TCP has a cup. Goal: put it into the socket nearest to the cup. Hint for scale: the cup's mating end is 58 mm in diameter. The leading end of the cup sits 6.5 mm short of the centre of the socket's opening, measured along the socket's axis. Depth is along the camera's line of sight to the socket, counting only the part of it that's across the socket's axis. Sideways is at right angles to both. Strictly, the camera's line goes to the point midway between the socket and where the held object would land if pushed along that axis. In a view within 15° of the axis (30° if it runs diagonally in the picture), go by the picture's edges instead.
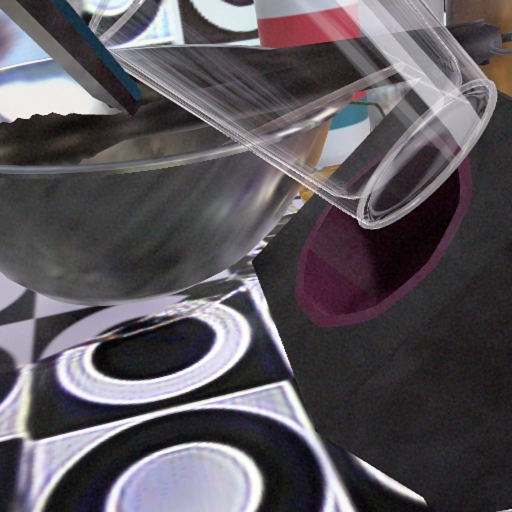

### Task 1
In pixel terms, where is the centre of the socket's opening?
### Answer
(375, 227)
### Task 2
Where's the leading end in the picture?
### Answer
(424, 156)
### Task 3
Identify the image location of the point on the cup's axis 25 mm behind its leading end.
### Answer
(358, 98)
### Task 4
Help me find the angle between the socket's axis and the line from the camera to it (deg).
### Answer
58°
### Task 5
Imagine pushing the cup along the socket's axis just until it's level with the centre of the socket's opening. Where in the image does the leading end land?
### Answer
(439, 170)
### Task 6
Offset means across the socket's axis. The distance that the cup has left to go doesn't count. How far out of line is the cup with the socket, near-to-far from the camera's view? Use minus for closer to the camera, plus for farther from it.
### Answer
-4 mm
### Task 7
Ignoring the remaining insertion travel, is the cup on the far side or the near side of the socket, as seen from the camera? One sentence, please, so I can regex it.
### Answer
It is on the near side.
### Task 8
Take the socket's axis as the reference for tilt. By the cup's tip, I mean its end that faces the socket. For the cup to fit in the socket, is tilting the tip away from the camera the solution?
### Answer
Yes
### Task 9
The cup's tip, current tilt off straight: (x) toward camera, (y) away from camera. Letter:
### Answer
x
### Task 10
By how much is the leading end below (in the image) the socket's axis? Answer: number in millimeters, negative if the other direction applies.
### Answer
-24
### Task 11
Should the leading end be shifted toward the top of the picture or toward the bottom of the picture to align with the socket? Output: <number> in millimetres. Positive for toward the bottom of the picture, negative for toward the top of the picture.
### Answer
24
